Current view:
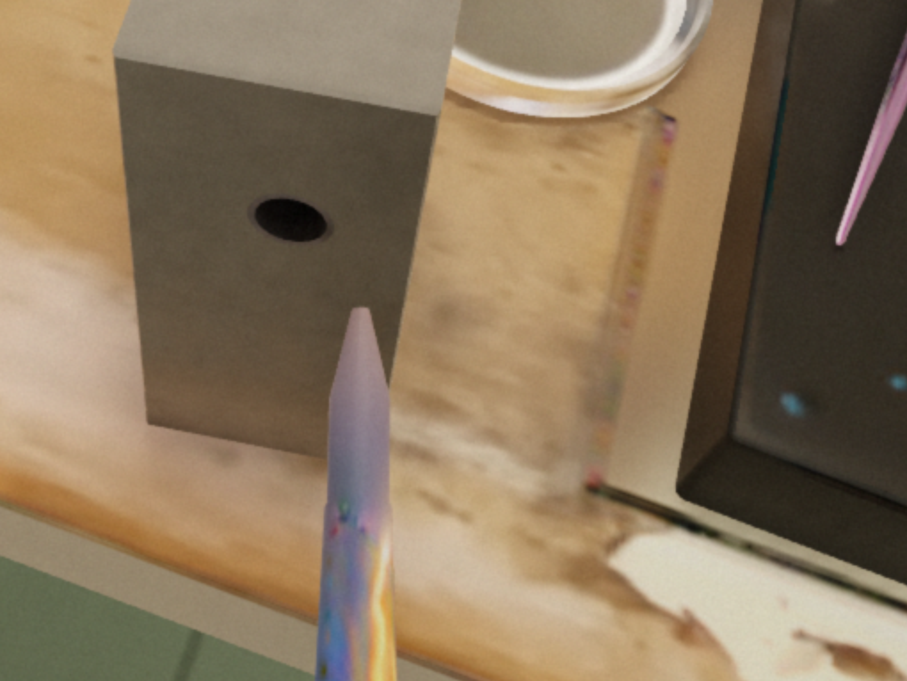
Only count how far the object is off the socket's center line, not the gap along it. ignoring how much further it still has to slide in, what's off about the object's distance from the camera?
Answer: it's too far
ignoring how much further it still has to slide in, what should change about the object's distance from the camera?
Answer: make it closer
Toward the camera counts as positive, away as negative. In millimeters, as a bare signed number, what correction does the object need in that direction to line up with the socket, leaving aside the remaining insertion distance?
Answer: 1.5
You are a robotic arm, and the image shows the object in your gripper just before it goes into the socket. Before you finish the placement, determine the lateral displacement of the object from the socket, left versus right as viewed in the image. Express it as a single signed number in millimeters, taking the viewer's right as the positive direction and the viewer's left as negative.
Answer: +10.0 mm
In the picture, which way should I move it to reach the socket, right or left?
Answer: left
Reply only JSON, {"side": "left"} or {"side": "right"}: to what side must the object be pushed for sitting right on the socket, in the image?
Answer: {"side": "left"}
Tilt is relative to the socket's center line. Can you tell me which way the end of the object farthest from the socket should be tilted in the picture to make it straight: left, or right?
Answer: Left
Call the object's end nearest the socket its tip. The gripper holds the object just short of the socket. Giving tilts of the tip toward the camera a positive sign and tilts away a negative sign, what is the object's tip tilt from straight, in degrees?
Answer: +13°
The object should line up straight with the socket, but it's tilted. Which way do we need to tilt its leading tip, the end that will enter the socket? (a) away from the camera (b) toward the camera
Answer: a
